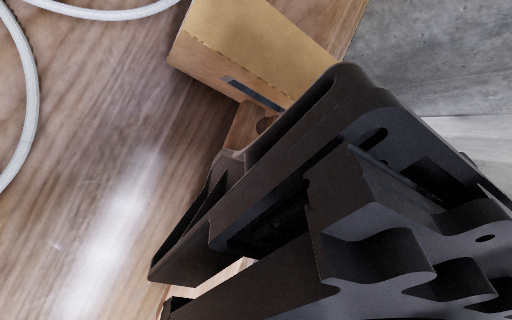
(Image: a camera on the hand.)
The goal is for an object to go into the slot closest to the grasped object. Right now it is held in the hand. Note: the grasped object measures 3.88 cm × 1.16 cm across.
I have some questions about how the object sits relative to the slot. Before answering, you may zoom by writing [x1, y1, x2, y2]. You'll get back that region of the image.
[230, 40, 360, 170]
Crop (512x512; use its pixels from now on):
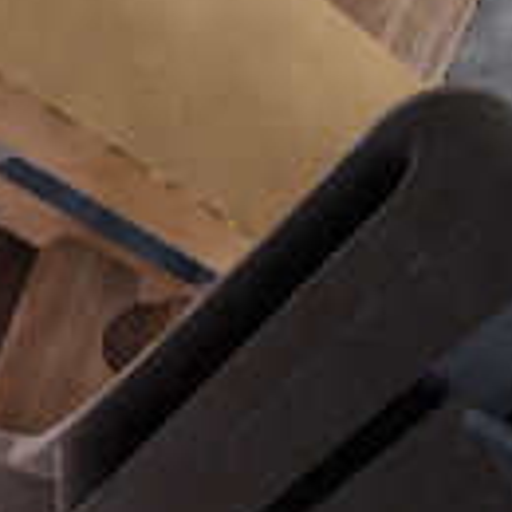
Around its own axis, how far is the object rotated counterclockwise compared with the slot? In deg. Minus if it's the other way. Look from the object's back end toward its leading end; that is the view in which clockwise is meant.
8
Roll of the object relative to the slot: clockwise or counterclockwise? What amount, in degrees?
Counterclockwise, 8°
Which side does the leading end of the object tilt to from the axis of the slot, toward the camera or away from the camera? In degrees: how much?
Away, 2°
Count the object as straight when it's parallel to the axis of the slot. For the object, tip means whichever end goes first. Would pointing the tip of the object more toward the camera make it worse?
No
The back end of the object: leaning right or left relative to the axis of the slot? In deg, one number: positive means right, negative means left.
1
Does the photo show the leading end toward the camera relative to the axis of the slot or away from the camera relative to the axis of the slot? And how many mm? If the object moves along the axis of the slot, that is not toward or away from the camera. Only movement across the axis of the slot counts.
Away, 18.0 mm
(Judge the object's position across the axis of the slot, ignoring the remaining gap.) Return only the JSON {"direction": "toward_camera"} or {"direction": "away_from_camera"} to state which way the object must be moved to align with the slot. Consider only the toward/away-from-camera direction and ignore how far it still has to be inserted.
{"direction": "toward_camera"}
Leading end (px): [149, 286]
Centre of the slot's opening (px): [110, 225]
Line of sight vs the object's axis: 75°
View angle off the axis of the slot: 74°
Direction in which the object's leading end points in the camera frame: [0.36, -0.93, 0.07]
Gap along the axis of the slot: 2.1 mm
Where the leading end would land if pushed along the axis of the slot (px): [153, 275]
